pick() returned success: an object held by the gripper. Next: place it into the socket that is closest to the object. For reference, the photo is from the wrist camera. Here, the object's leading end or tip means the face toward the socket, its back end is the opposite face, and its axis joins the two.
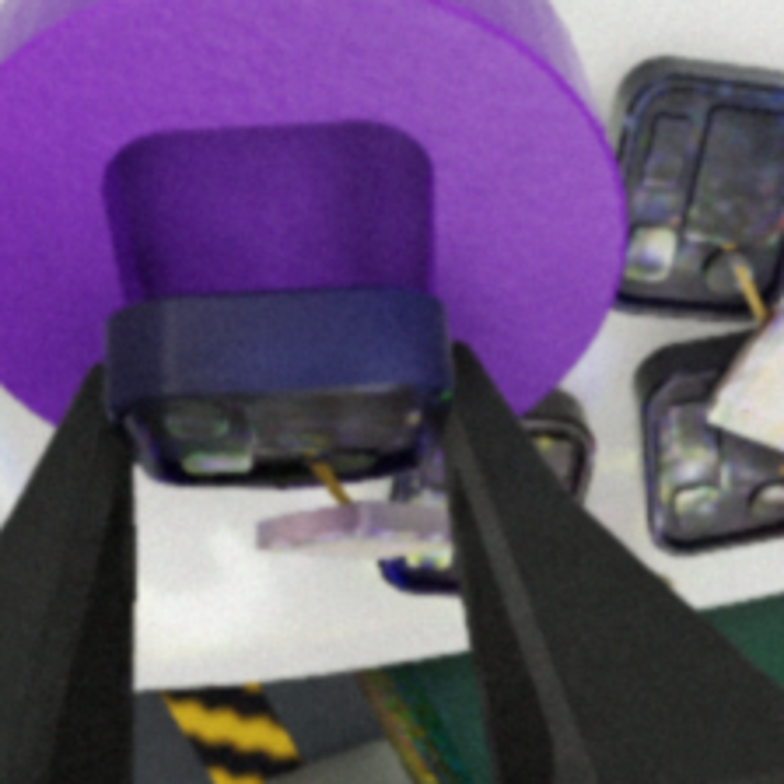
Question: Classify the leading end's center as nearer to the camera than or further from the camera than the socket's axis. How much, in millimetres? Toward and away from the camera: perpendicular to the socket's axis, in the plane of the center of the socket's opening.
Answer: 0.2 mm further

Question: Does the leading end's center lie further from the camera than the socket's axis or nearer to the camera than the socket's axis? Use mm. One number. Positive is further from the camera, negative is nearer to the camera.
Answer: +0.2

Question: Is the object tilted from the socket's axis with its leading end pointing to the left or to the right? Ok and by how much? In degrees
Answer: 3° left

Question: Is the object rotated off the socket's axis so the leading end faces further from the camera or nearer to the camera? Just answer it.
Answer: nearer

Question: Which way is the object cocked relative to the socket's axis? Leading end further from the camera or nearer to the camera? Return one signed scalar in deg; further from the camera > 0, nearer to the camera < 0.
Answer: -26

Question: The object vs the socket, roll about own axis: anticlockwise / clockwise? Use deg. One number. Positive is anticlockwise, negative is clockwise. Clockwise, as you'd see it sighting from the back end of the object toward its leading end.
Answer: -2

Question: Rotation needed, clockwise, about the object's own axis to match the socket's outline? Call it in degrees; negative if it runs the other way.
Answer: -2

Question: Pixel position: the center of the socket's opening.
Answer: [277, 278]

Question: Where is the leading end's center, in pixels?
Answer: [280, 351]

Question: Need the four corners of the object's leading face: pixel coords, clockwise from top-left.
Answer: [91, 292], [452, 274], [424, 392], [148, 406]

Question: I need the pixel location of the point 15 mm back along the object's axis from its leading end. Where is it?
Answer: [286, 465]

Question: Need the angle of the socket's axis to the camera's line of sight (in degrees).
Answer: 43

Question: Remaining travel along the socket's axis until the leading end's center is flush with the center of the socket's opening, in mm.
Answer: 13.5 mm

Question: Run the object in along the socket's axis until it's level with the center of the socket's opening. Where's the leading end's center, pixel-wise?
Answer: [279, 279]

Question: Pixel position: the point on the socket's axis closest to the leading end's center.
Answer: [277, 350]
